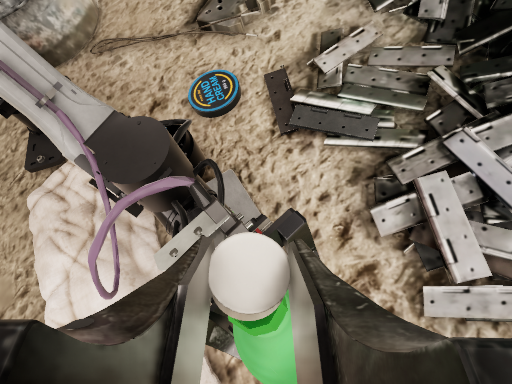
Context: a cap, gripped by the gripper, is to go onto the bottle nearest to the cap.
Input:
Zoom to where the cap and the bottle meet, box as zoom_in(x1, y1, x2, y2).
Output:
zoom_in(190, 190, 370, 370)
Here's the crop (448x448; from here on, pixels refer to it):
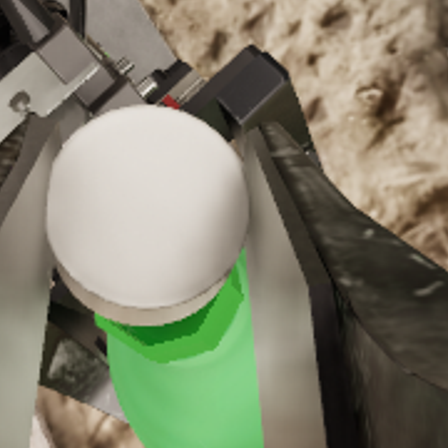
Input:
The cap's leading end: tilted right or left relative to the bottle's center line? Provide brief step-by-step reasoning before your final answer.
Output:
Leading end at (144, 227)
10 mm back along its center line: (146, 210)
If it were straight, that would be at (128, 212)
The difference has a component of 17.9 px right
At about 6.55 px/mm, that's 17.9 / 6.55 = 2.7 mm
Its tail end leans asin(2.7 / 10) = 16° that way, so its leading end points left
Answer: Left
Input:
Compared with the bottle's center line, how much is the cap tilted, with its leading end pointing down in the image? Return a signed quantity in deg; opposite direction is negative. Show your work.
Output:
Leading end at (144, 227)
10 mm back along its center line: (146, 210)
If it were straight, that would be at (128, 212)
The difference has a component of 2.1 px up in the image
At about 6.72 px/mm, that's 2.1 / 6.72 = 0.3 mm
Its tail end leans asin(0.3 / 10) = 2° that way, so its leading end points down in the image
Answer: 2
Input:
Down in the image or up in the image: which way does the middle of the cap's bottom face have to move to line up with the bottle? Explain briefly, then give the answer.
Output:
Leading end at (144, 227), bottle at (157, 276)
Gap along the axis ≈ 8.1 mm
Pushed straight on, it lands at (157, 238)
Its miss has a component of 37.5 px up in the image
Scale that way ≈ 6.22 px/mm
Offset = 37.5 / 6.22 = 6.0 mm
Answer: Down
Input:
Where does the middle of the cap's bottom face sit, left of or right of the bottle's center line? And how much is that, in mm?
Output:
Left, 0.1 mm
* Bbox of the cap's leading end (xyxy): [49, 138, 239, 326]
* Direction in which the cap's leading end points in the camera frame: [-0.04, 0.47, 0.88]
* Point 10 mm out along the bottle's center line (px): (142, 264)
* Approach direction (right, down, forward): [0.23, 0.43, 0.87]
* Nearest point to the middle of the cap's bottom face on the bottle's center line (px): (145, 266)
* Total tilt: 16°
